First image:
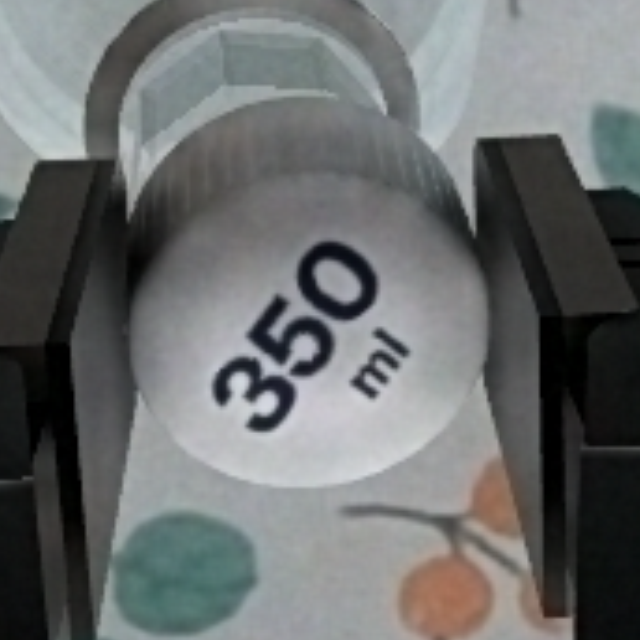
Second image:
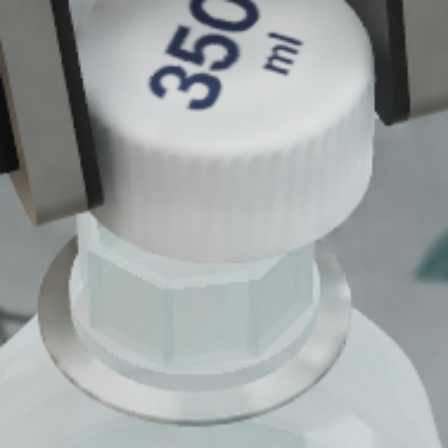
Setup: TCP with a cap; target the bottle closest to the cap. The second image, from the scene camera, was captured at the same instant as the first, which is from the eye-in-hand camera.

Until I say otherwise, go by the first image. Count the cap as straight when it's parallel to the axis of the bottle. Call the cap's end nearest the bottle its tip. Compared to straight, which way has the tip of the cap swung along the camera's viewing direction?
Away from the camera

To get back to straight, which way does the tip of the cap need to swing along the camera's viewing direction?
Toward the camera

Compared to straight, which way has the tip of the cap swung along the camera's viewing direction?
Away from the camera

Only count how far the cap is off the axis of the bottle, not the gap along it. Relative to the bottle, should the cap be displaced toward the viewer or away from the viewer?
Toward the viewer

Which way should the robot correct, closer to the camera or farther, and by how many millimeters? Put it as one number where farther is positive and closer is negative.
-1.5 mm

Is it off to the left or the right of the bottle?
right

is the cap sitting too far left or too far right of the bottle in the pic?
too far right
